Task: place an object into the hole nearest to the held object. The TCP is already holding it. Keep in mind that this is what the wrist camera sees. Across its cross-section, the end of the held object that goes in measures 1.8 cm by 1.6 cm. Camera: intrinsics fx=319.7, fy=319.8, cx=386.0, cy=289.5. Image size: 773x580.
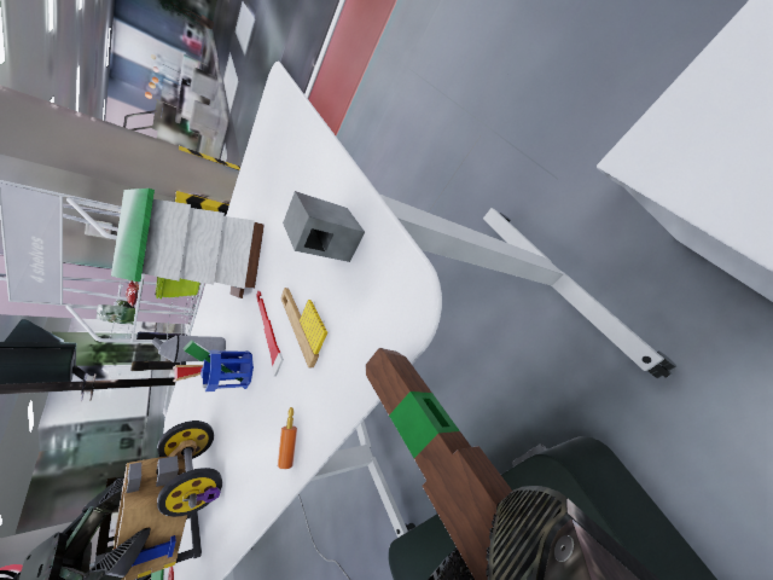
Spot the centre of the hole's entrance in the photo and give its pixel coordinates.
[319, 240]
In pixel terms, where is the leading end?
[381, 357]
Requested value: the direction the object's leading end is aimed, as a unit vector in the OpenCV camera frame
[-0.48, -0.58, 0.66]
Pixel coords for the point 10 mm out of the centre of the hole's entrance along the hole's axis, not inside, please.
[322, 247]
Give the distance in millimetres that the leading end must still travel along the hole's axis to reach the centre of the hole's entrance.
116 mm
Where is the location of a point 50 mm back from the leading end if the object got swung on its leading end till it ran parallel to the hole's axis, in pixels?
[429, 448]
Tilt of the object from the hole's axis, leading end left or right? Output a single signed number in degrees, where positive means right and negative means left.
-4
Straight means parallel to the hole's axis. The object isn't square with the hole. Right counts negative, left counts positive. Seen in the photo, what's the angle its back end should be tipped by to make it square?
4°
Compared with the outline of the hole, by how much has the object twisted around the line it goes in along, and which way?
Clockwise, 12°.
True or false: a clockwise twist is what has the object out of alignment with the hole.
True
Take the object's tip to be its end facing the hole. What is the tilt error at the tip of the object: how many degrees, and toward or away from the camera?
2° away from the camera
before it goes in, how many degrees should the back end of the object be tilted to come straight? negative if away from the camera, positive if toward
-2°
